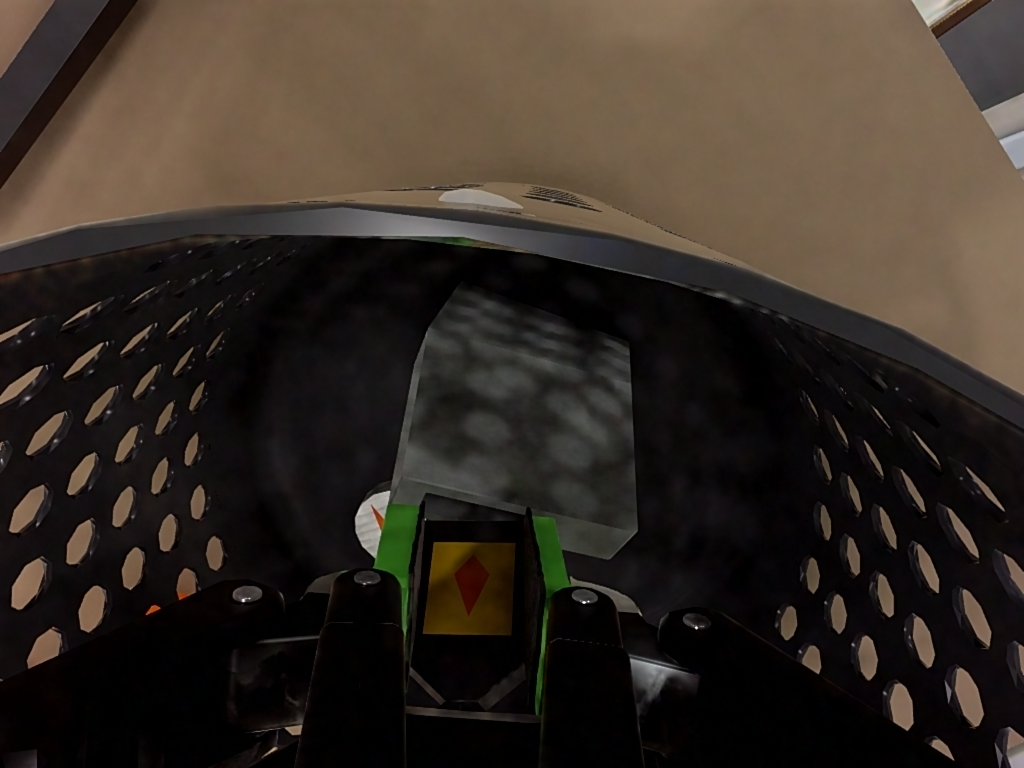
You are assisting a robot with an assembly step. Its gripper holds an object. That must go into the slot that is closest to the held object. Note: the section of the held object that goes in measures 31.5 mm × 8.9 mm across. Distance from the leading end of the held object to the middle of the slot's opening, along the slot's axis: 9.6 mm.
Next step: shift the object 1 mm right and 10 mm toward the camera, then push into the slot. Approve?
No. That move goes the wrong way. Twist the object 22 deg clockwise, as seen from its tail end. Move the object 1 mm right and 10 mm away from the camera. Then push it straight in.

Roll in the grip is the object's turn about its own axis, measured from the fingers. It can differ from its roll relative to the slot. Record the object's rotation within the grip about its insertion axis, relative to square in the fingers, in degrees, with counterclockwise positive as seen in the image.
+9°

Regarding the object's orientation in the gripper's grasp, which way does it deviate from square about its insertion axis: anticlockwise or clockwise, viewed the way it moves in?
Anticlockwise

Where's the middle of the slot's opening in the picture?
(482, 515)

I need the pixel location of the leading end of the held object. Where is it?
(478, 528)

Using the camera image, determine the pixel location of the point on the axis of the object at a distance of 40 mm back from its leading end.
(464, 699)

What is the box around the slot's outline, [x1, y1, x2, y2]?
[416, 492, 547, 536]

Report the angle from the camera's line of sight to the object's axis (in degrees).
60 deg

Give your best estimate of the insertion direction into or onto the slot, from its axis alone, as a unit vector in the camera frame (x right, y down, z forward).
[0.06, -0.77, 0.64]

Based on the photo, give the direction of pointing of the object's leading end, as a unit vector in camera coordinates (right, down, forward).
[0.04, -0.76, 0.65]

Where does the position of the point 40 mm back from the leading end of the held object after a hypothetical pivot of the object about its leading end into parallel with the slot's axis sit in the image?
(460, 699)

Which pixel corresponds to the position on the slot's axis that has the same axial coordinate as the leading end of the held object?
(478, 549)

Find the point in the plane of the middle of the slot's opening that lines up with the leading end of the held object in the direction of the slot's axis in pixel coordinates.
(481, 493)
